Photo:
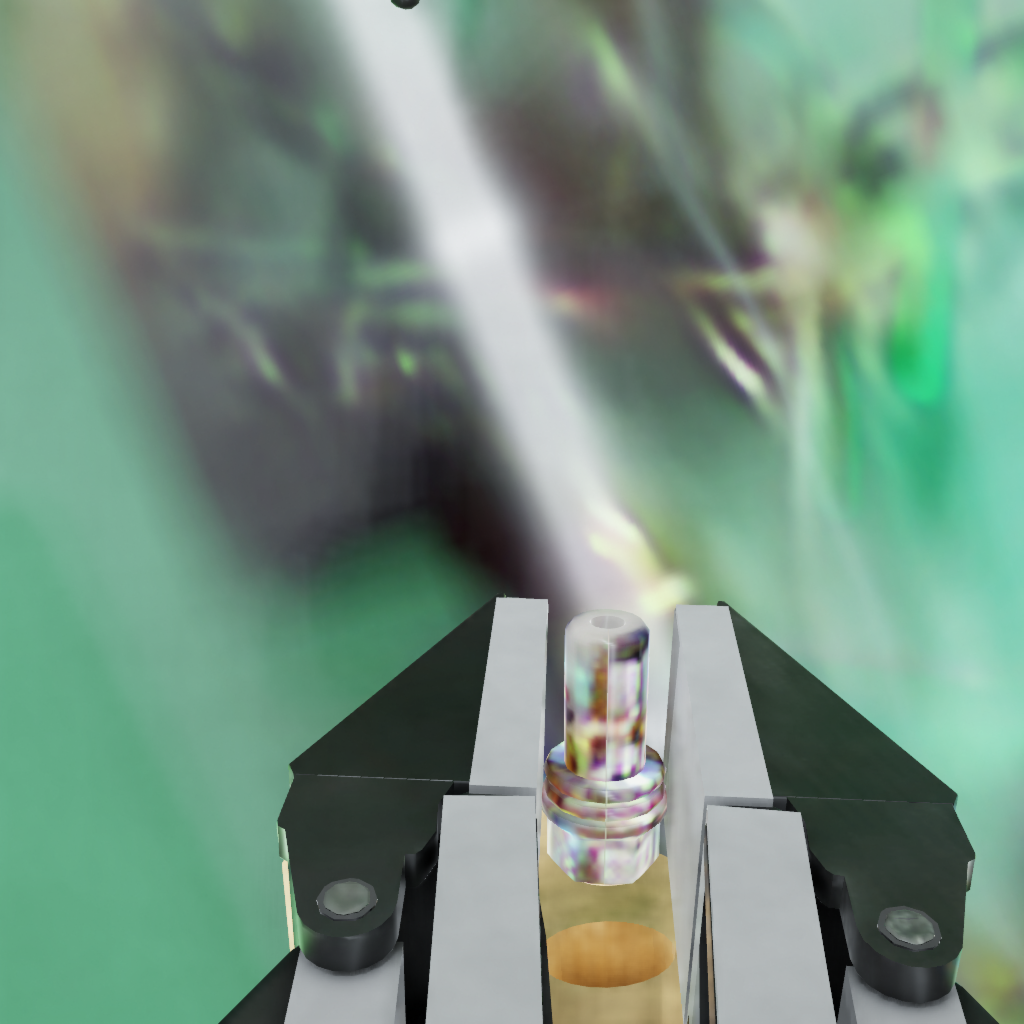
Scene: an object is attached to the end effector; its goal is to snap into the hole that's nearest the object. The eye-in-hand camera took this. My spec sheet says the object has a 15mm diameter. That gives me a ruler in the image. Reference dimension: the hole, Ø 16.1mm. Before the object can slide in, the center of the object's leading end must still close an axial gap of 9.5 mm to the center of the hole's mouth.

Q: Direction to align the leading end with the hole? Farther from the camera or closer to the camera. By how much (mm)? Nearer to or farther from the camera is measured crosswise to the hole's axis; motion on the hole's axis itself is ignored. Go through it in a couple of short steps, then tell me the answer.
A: Leading end at (602, 859), hole at (606, 952)
Gap along the axis ≈ 9.5 mm
Pushed straight in, it lands at (607, 934)
Its miss has a component of 18.3 px farther from the camera
Scale that way ≈ 3.93 px/mm
Offset = 18.3 / 3.93 = 4.7 mm
Answer: 4.7 mm closer
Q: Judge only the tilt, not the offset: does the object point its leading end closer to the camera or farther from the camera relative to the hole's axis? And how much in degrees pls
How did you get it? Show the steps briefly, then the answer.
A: If it were straight, the object would be seen about 67° from end-on
It's seen about 57° from end-on
Its tail end leans 67 - 57 = 10° closer to the camera, so its leading end points farther from the camera
Answer: 10 degrees farther
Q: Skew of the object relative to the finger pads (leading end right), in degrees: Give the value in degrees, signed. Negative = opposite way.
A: +1
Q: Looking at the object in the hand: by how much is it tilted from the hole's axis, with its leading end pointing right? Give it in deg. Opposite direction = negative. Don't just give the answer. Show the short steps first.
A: Leading end at (602, 859)
30 mm back along its center line: (607, 630)
If it were straight, that would be at (587, 617)
The difference has a component of 18.6 px right
At about 8.61 px/mm, that's 18.6 / 8.61 = 2.2 mm
Its tail end leans asin(2.2 / 30) = 4° that way, so its leading end points left
Answer: -4
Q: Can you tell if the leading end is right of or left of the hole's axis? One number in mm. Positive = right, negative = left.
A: +0.3
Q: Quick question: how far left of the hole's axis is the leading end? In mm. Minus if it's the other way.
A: -0.3
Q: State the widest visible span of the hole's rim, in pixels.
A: 138
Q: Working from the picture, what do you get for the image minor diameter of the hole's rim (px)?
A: 66
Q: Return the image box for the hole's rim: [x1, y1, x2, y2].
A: [537, 921, 675, 987]
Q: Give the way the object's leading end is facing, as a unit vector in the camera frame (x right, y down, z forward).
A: [0.00, 0.96, 0.29]
